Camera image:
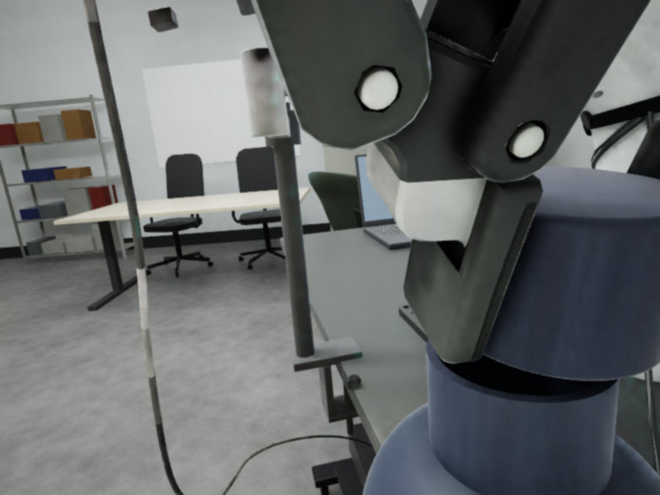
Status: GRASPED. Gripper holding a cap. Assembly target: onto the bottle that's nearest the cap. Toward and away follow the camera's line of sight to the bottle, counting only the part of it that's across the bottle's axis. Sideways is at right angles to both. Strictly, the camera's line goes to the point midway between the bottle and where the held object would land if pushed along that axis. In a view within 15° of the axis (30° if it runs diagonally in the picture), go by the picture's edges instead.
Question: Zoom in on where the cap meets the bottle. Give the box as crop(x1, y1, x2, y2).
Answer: crop(280, 80, 660, 460)
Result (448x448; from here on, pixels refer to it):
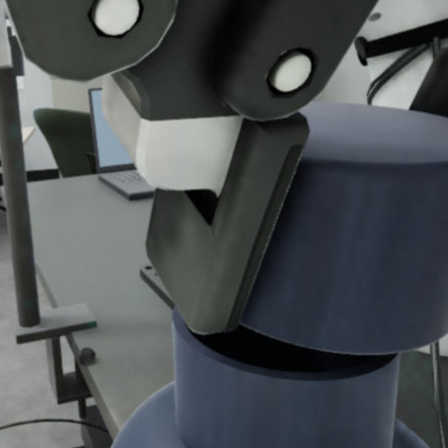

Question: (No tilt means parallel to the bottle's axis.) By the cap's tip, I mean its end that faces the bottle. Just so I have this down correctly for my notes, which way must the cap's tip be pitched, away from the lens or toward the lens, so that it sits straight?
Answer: Toward

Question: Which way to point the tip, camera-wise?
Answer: Toward the camera.

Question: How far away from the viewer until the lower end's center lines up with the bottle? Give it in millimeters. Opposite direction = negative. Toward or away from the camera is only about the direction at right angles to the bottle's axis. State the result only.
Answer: -4.7

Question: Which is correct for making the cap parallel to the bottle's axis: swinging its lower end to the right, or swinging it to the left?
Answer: Right

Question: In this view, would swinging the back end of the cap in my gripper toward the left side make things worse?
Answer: No

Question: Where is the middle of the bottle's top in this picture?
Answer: (277,319)

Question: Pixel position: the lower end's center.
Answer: (308,280)

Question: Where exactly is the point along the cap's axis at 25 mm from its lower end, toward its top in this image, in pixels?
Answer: (331,144)

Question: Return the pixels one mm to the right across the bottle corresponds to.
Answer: 6.2

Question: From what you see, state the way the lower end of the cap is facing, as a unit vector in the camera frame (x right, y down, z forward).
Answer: [0.03, 0.93, 0.36]

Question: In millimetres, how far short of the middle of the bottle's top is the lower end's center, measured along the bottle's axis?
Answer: 5.8 mm

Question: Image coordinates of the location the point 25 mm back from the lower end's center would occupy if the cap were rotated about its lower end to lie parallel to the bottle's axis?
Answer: (313,141)

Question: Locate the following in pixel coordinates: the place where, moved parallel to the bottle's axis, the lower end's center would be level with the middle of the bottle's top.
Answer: (307,310)

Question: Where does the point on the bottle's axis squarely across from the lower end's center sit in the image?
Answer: (278,288)

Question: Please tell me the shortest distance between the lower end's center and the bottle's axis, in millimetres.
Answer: 6.7 mm
